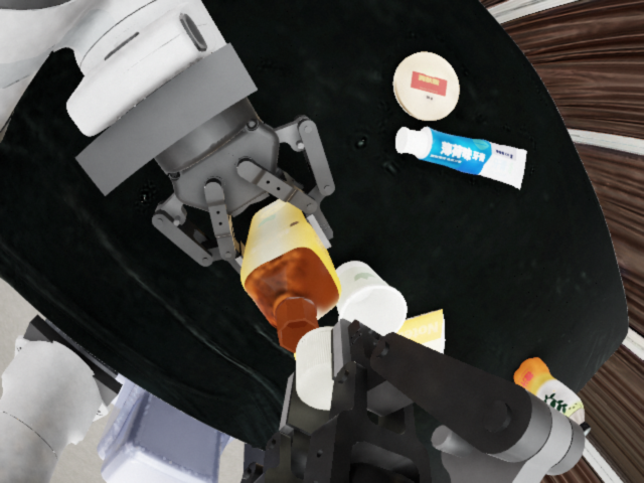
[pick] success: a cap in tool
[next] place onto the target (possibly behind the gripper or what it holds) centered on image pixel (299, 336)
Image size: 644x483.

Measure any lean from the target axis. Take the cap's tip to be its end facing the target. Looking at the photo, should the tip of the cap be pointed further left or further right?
It should be pointed further left.

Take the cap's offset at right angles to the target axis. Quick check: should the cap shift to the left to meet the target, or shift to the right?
It should shift to the left.

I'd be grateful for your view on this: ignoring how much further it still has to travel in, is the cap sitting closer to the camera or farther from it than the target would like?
closer

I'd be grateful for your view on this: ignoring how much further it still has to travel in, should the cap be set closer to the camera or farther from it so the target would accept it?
farther

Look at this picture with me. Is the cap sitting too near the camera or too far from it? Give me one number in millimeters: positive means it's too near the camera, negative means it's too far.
+3 mm
